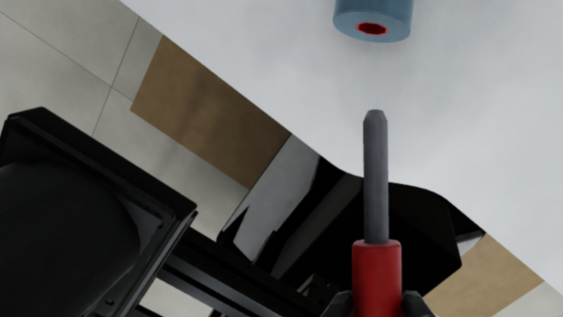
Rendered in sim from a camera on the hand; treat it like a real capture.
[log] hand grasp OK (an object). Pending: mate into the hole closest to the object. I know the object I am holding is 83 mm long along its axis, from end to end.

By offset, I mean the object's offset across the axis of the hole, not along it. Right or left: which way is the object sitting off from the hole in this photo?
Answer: right

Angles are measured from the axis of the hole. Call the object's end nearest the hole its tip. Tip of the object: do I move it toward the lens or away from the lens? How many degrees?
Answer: Toward the lens, 5°

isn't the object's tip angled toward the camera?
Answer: no

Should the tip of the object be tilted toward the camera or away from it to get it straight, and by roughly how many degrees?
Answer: Toward the camera, 5°

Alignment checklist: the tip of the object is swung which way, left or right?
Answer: left
